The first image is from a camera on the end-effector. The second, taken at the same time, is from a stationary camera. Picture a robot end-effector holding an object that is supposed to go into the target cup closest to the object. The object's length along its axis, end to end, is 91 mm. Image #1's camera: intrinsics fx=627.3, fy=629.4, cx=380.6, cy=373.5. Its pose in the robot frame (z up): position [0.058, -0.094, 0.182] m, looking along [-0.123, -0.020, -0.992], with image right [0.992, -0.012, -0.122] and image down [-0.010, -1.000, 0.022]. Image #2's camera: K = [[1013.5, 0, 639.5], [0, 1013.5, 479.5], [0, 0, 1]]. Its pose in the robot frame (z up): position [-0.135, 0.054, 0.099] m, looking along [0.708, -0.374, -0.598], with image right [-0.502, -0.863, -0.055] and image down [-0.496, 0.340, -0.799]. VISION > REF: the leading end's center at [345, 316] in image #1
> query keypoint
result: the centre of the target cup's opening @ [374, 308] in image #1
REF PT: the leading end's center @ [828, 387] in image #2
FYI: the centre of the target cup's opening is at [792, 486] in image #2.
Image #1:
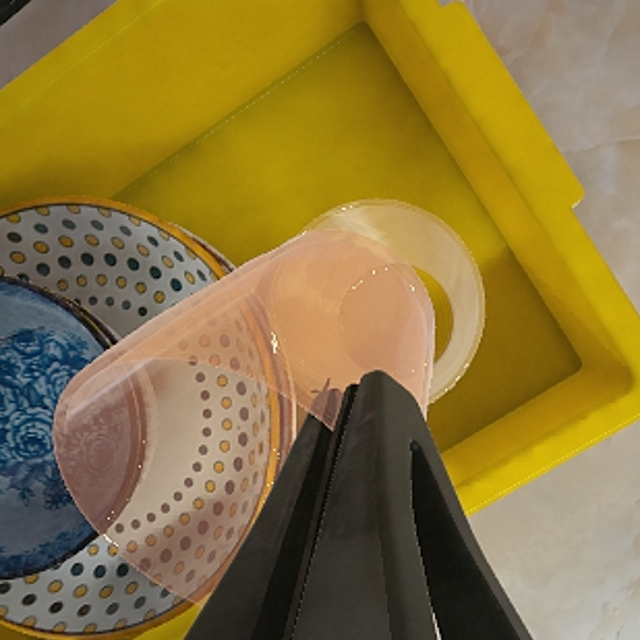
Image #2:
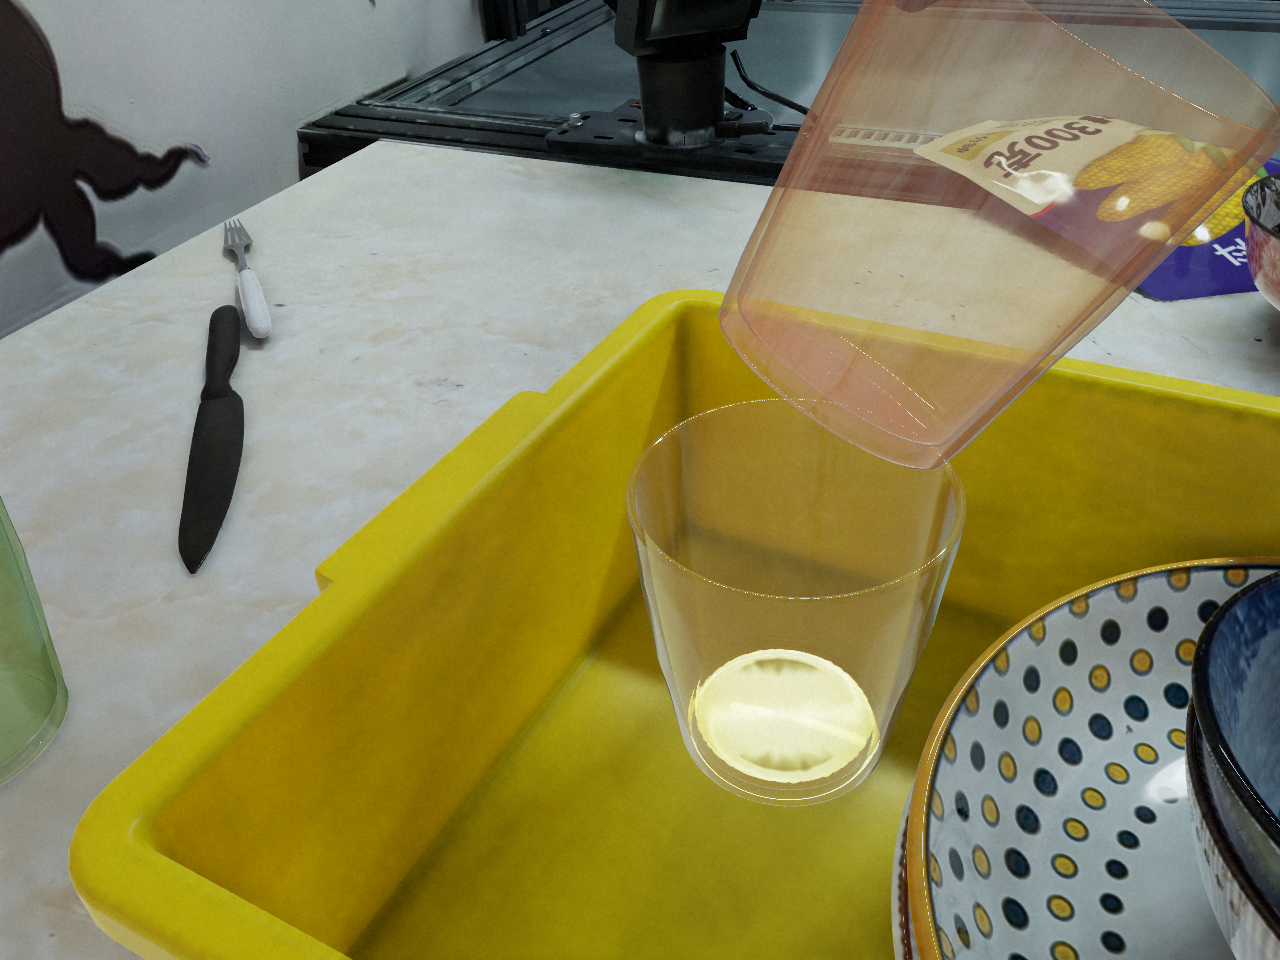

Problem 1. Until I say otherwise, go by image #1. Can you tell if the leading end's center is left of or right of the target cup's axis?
left

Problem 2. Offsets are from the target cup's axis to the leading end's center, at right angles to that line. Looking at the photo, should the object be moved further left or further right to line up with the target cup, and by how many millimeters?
Further right, 5.7 mm

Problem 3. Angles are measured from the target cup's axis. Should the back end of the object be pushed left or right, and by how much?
Right, 9°

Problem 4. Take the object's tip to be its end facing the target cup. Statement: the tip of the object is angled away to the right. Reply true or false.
true

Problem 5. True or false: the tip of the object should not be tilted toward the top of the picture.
True

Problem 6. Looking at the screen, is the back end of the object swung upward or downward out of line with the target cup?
downward

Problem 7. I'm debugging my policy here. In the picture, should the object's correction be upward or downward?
Upward

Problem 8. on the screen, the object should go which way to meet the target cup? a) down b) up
b
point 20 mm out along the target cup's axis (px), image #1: [366, 304]
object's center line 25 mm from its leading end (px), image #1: [320, 355]
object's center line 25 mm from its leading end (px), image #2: [893, 297]
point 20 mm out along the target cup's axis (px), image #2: [795, 419]
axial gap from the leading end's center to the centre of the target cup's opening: 30.2 mm
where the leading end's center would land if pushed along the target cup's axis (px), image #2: [821, 491]
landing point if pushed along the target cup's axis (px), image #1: [359, 321]

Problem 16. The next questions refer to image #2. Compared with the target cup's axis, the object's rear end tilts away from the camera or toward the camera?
away
